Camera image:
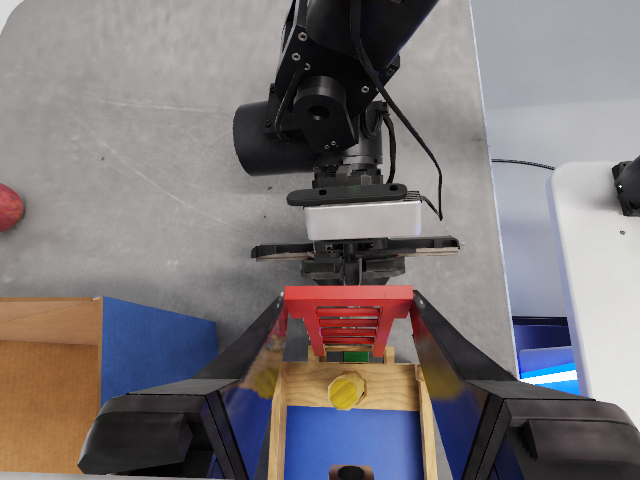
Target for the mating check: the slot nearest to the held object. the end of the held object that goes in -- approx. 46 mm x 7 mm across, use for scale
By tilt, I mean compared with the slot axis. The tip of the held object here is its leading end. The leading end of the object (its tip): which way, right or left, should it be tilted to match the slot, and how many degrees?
Right, 5°
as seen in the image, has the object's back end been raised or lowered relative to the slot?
it's been raised.
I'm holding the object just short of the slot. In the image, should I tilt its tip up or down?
Up
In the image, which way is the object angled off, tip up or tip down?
Tip down
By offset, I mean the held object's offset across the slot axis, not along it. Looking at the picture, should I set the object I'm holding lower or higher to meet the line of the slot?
lower
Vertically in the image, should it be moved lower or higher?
Lower
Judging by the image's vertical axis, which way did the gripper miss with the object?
Up
